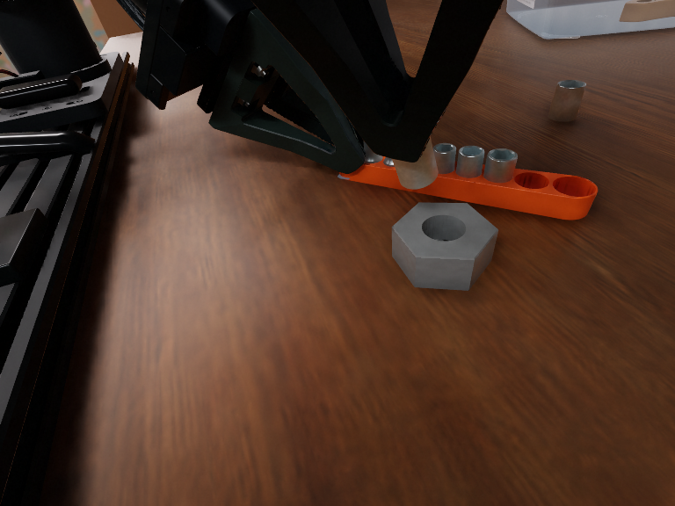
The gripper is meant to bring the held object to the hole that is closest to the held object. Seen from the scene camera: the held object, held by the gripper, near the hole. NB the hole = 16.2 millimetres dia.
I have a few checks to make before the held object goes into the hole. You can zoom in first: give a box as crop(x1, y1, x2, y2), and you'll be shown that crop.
crop(330, 110, 490, 270)
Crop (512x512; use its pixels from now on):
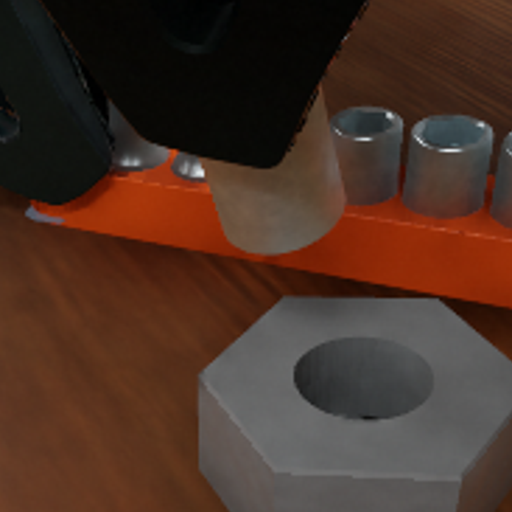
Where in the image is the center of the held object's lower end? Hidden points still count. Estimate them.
(283, 214)
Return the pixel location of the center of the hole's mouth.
(363, 376)
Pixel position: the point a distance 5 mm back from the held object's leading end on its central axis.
(274, 180)
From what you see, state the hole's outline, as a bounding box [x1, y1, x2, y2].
[293, 336, 434, 420]
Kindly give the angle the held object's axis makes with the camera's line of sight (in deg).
51
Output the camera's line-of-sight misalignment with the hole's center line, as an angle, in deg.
52
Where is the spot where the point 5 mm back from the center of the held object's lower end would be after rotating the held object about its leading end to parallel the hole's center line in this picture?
(285, 174)
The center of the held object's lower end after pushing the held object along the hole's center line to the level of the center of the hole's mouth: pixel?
(278, 351)
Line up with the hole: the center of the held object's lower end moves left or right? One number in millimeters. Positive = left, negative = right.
-10
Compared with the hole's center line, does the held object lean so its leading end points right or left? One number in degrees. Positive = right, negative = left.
12
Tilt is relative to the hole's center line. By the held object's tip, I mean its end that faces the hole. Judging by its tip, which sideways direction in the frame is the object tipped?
Right
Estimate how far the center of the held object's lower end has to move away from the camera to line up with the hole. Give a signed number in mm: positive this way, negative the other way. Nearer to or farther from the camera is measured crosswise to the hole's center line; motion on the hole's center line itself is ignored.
-4
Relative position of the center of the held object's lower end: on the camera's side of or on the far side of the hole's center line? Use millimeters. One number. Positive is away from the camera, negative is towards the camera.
4
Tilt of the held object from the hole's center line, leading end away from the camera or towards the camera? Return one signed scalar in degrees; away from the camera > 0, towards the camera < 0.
11
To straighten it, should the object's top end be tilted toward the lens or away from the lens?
Away from the lens, 11 degrees.
